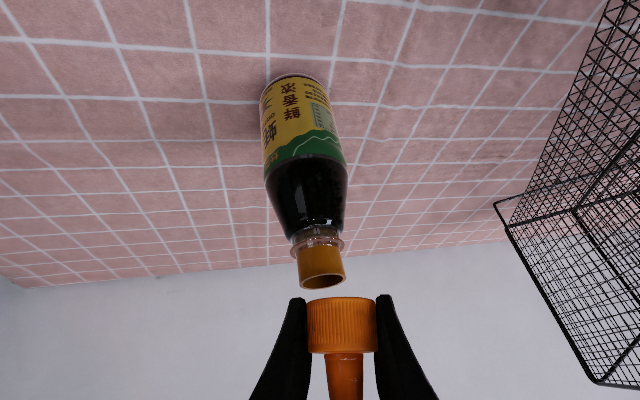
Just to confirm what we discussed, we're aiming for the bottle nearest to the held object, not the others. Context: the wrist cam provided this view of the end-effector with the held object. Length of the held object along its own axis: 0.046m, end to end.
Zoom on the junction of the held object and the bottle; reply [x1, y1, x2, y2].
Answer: [200, 170, 430, 400]
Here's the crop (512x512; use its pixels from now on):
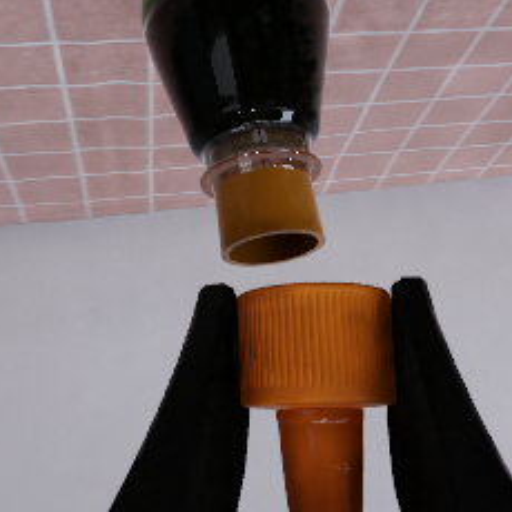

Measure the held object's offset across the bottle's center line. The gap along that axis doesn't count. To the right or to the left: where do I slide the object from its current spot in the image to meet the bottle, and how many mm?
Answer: To the left, 6.7 mm

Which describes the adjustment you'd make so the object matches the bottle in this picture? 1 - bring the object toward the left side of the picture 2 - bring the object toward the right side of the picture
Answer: 1

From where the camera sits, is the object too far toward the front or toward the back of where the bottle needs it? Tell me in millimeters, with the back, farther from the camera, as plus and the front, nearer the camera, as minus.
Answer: -16.4 mm

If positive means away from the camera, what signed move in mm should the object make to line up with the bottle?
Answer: +16.4 mm

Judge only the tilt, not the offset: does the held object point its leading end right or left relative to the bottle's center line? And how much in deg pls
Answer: Right, 8.0°

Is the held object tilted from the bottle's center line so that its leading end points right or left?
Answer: Right

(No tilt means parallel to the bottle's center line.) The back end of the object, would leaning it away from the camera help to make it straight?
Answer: No

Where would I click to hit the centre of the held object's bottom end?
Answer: (312, 296)

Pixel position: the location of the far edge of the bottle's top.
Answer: (277, 264)

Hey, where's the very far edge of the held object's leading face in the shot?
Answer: (314, 309)

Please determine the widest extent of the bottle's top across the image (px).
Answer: 106 px

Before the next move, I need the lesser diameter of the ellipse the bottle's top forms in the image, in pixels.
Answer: 32 px

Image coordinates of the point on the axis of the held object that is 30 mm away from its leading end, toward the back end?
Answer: (321, 471)

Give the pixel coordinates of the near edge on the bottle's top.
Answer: (269, 232)

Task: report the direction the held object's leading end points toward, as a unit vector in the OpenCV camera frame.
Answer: [-0.02, -0.87, 0.49]

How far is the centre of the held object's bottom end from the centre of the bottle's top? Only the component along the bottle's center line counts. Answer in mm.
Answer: 16.1 mm

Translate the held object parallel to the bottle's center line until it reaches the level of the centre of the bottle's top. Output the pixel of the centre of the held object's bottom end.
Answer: (298, 221)
